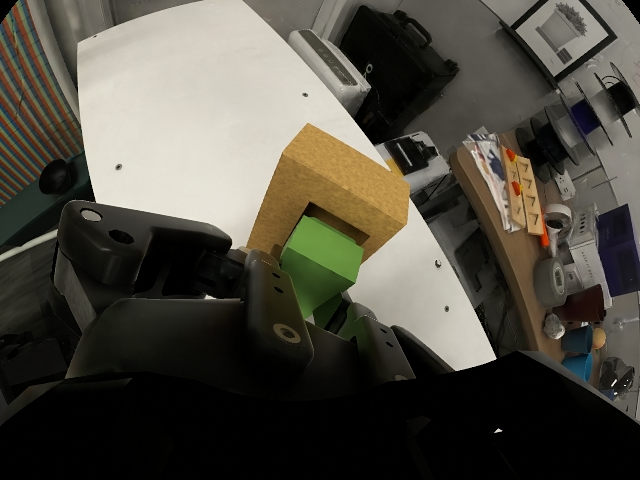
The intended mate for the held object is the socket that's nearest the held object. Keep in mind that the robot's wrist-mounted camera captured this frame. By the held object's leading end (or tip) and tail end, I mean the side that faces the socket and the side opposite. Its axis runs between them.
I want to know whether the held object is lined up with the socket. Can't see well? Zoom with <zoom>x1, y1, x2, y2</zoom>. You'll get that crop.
<zoom>270, 140, 440, 310</zoom>
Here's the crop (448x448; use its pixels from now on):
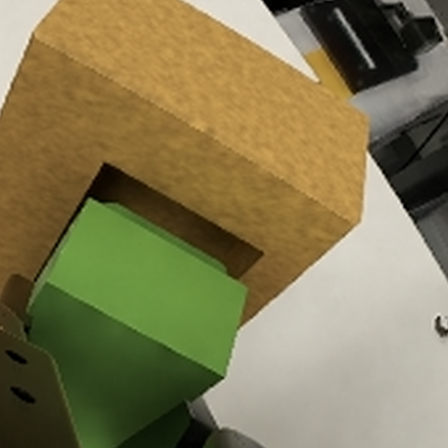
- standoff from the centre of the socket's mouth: 1.9 mm
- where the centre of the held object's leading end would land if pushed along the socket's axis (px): (111, 301)

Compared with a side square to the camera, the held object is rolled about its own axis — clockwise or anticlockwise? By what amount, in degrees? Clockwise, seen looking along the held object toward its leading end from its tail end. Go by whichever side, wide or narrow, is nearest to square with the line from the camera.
clockwise, 10.1°

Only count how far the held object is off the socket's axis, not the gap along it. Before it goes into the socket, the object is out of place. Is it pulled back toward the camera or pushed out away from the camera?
Pushed out

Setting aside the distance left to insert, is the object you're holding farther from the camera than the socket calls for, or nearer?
Farther

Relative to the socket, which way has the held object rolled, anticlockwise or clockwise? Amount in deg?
clockwise, 0.5°
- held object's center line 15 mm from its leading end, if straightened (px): (84, 365)
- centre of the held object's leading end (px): (108, 307)
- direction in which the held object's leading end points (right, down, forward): [0.29, -0.72, 0.63]

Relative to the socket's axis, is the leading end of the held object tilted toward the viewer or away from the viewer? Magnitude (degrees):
toward, 0.5°
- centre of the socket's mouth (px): (115, 297)
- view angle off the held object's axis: 55.0°
